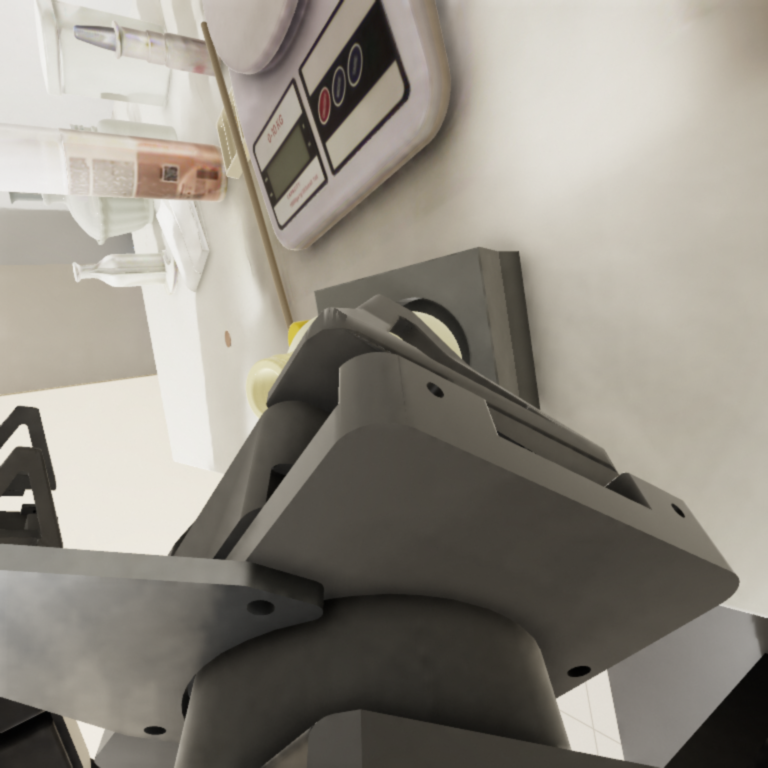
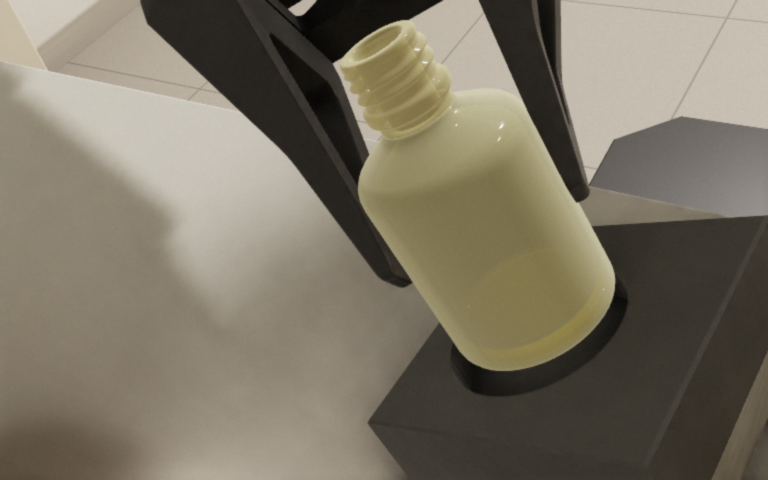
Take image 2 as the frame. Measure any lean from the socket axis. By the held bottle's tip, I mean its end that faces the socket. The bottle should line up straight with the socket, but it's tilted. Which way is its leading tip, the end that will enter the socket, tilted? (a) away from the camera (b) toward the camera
a
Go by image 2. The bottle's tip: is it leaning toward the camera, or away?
away
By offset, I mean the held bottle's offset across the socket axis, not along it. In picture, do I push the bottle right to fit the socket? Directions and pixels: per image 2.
No
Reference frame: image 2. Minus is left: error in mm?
1.8 mm
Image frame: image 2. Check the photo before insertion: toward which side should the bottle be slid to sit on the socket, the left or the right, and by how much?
The left, 1.8 mm
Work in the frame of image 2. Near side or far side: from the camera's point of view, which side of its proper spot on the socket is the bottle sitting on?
Far side
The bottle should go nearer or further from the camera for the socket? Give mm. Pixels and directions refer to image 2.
Nearer, 2.6 mm.
